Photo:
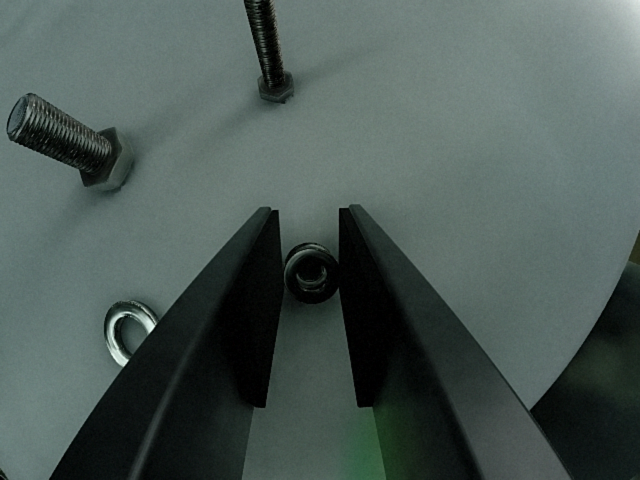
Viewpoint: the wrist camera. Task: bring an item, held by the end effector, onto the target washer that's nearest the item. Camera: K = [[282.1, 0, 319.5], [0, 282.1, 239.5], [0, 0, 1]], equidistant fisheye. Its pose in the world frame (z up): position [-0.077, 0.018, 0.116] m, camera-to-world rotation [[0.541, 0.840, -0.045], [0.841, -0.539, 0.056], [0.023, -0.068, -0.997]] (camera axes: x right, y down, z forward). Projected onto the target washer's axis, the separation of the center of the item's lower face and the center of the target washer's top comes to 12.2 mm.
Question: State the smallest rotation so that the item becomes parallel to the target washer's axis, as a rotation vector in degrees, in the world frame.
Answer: [-5, -7, 0]
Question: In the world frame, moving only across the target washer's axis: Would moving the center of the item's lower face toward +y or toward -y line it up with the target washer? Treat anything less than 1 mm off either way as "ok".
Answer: ok
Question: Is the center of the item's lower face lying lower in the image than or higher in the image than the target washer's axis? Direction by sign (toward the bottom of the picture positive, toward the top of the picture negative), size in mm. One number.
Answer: +2.3
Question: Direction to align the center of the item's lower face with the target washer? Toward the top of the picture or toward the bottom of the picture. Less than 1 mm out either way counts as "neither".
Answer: up
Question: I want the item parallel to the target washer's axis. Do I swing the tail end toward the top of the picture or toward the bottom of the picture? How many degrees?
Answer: Unclear from this view: somewhere between 17.0 deg up and 28.0 deg down. A closer look or another angle would help.
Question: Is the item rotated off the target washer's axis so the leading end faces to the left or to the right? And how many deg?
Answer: Unclear from this view: somewhere between 30.0 deg left and 15.0 deg right. A closer look or another angle would help.
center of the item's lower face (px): [311, 275]
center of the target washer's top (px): [309, 267]
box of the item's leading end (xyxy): [283, 247, 340, 302]
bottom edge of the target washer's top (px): [309, 293]
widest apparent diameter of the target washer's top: 51 px
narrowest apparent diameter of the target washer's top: 50 px
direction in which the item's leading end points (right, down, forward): [-0.02, -0.09, 1.00]
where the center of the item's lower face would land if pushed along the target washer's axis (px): [312, 273]
